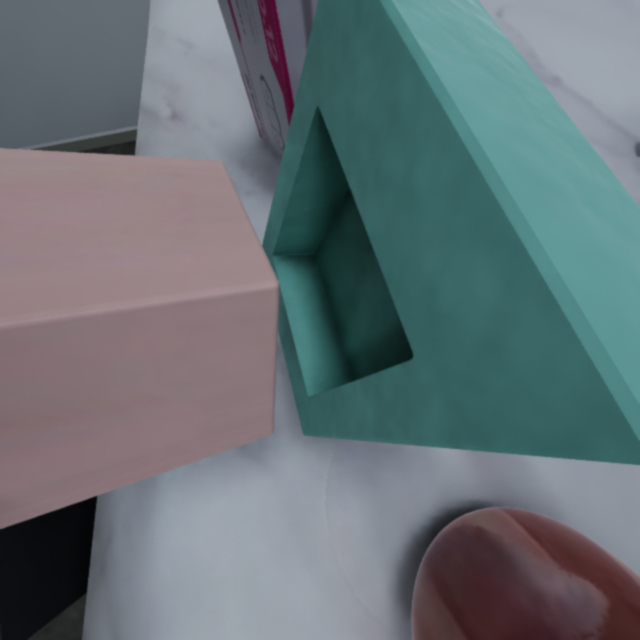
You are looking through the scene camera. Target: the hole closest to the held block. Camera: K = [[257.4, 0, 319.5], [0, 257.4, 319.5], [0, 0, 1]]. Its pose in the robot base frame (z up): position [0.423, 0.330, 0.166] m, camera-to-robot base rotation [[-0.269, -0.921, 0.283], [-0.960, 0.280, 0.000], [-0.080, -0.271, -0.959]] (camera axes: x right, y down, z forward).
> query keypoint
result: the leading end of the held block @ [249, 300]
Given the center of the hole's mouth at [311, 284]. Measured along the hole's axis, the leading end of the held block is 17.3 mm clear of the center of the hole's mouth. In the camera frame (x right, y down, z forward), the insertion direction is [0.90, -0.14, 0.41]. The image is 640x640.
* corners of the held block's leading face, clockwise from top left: [223, 159], [282, 283], [274, 435], [238, 306]
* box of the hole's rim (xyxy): [272, 103, 417, 397]
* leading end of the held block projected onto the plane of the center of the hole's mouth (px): [302, 295]
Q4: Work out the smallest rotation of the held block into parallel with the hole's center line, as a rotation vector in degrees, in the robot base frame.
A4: [3, 0, -1]
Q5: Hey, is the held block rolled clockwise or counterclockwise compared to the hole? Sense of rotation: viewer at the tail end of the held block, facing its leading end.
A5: counterclockwise
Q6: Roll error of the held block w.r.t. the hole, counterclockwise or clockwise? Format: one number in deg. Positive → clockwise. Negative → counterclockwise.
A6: -24
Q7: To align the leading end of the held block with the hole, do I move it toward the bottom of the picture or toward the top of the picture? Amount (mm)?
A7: 3.1 mm up
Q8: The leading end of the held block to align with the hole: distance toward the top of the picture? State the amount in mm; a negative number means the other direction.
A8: +3.1
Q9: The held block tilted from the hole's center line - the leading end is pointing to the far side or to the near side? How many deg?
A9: 2 deg to the near side
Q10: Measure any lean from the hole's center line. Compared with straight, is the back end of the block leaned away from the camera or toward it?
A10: Away from the camera
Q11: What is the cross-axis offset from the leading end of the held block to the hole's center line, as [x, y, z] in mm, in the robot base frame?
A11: [-0.8, -3.8, 8.1]
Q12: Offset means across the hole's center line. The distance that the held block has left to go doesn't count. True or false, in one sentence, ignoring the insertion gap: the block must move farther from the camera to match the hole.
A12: False, it must not move farther from the camera.
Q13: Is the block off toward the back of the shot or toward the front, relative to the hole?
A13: Toward the back
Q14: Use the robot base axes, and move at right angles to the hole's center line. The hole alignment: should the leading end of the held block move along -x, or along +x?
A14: -x
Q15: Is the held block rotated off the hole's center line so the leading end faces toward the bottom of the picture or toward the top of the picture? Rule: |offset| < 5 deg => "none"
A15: none
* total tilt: 3 deg
